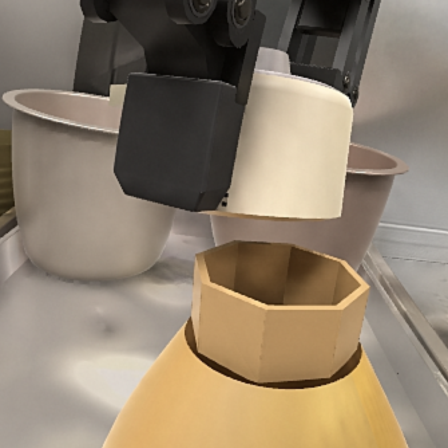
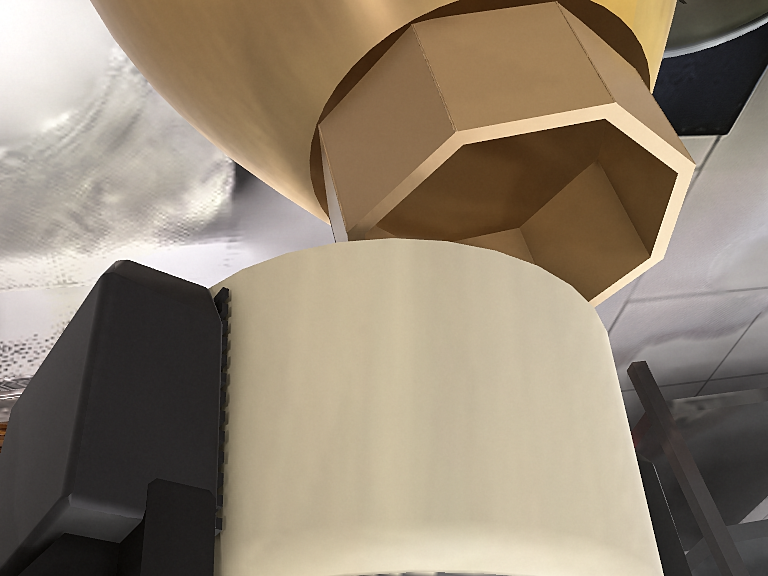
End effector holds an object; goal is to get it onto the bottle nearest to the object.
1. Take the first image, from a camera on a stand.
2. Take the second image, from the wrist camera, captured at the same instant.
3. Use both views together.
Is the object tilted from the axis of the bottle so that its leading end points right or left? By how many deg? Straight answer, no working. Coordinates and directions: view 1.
Right, 2°
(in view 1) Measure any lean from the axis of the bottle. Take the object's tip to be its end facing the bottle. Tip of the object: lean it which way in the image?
Left
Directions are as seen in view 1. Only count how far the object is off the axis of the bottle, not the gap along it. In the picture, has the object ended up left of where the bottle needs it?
Yes
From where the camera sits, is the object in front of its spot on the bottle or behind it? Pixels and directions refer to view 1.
behind
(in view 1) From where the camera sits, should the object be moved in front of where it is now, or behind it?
in front
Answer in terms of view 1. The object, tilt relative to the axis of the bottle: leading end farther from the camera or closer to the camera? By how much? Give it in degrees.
Closer, 10°
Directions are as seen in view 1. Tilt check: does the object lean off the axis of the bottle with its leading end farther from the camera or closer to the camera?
Closer
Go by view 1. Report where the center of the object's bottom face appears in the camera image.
(245, 211)
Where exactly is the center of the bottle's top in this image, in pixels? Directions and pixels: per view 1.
(281, 270)
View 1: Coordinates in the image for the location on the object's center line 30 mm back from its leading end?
(267, 57)
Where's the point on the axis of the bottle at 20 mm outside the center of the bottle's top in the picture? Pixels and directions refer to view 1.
(299, 157)
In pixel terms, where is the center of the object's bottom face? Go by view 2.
(384, 371)
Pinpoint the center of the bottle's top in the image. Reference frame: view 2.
(518, 247)
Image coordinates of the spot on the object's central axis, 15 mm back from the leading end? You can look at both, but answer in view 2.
(392, 544)
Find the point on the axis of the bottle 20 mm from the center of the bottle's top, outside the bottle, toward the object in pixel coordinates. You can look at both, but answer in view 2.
(605, 453)
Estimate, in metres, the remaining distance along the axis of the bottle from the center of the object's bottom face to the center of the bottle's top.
0.006 m
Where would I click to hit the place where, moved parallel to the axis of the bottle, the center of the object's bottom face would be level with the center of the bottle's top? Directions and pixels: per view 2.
(368, 311)
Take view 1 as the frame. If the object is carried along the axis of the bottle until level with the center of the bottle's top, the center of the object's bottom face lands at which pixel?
(241, 242)
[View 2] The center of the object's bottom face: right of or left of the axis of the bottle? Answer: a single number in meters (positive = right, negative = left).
-0.014
